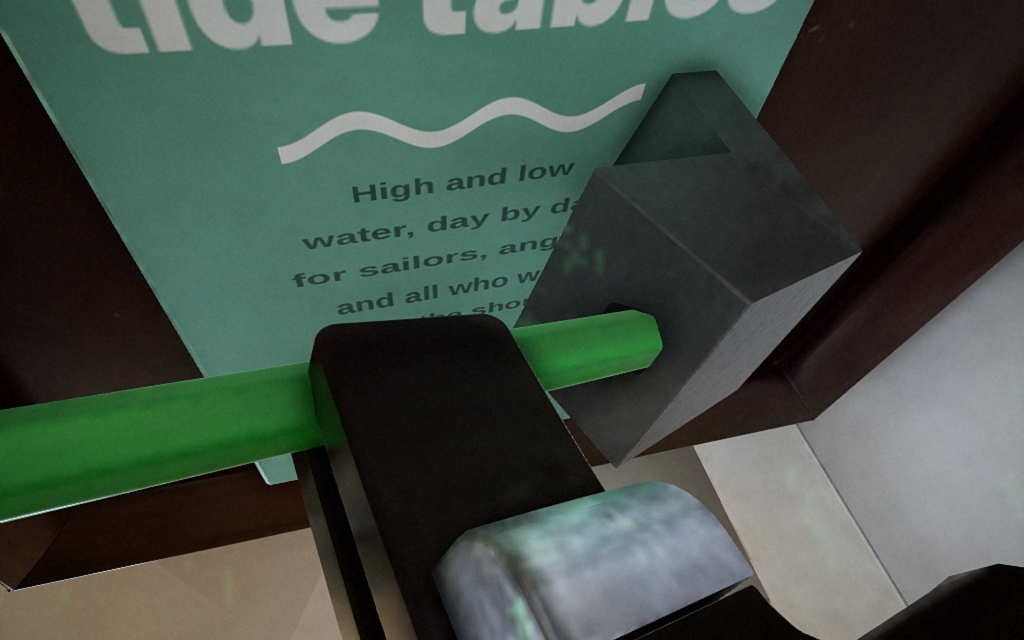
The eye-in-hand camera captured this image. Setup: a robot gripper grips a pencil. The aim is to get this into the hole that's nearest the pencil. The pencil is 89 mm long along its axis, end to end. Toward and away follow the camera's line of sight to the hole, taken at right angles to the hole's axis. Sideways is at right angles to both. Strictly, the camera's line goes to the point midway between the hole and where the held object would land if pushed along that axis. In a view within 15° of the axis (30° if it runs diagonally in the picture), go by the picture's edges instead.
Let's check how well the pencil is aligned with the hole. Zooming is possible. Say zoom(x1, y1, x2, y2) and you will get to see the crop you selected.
zoom(510, 180, 820, 490)
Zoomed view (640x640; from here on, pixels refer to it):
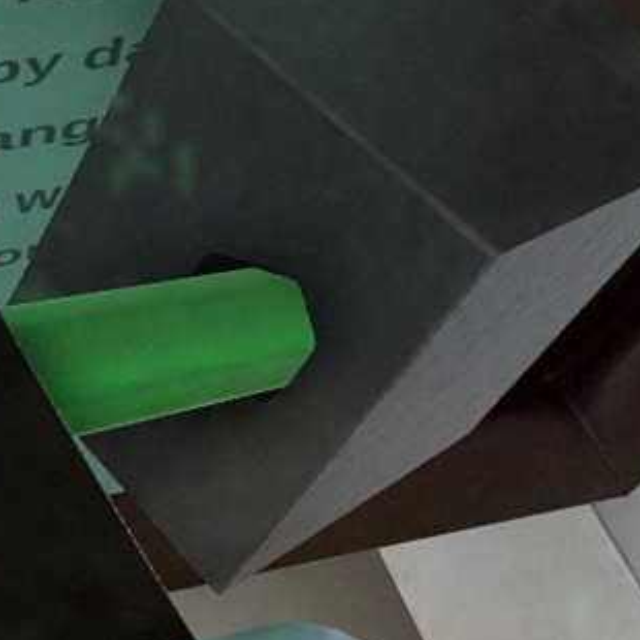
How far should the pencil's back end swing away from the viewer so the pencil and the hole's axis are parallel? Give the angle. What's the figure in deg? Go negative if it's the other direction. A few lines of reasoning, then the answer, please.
Leading end at [270, 326]
10 mm back along its center line: [169, 346]
If it were straight, that would be at [185, 363]
The difference has a component of 8.8 px away from the viewer
At about 11.05 px/mm, that's 8.8 / 11.05 = 0.8 mm
Its back end leans asin(0.8 / 10) = 5° that way, so its leading end points toward the viewer
=> -5
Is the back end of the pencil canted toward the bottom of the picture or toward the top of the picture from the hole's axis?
up
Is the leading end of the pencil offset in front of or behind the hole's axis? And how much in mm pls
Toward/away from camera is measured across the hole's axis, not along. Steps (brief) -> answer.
Leading end at [270, 326], hole at [238, 327]
Gap along the axis ≈ 5.5 mm
Pushed straight in, it lands at [311, 308]
Its miss has a component of 75.0 px toward the viewer
Scale that way ≈ 10.42 px/mm
Offset = 75.0 / 10.42 = 7.2 mm
=> in front, 7.2 mm
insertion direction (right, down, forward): [0.71, -0.23, 0.67]
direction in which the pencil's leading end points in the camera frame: [0.80, -0.12, 0.59]
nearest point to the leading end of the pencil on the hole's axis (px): [195, 345]
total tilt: 10°
